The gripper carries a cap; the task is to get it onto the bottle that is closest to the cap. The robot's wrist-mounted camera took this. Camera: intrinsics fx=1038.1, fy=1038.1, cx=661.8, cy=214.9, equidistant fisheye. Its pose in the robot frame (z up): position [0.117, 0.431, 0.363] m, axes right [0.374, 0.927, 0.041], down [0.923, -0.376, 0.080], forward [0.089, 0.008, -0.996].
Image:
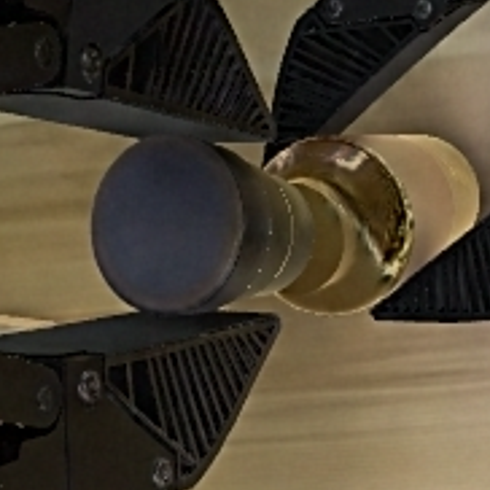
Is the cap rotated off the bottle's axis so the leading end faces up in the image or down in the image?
down
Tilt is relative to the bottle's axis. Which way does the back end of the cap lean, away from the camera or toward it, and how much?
Away from the camera, 1.6 degrees.
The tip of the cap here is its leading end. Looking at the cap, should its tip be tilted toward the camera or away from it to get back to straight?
away
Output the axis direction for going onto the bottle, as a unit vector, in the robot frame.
[0.00, 0.00, -1.00]
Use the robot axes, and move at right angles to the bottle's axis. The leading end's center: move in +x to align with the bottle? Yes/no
yes
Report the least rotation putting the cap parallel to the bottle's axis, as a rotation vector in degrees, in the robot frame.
[-1, 8, 0]
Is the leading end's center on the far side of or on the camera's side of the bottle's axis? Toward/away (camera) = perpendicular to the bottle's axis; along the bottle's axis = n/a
far side
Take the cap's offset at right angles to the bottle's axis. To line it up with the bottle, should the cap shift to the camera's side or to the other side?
the camera's side
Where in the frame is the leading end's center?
[259, 234]
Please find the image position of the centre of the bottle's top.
[291, 239]
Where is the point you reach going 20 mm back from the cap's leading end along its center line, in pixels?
[220, 231]
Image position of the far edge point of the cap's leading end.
[208, 250]
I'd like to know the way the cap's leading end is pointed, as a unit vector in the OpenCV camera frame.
[0.02, 0.05, 1.00]
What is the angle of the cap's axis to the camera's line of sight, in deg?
23.6
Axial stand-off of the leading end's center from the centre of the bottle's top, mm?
5.0 mm
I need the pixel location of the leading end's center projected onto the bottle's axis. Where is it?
[284, 241]
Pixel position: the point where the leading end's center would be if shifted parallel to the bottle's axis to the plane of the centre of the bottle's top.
[267, 231]
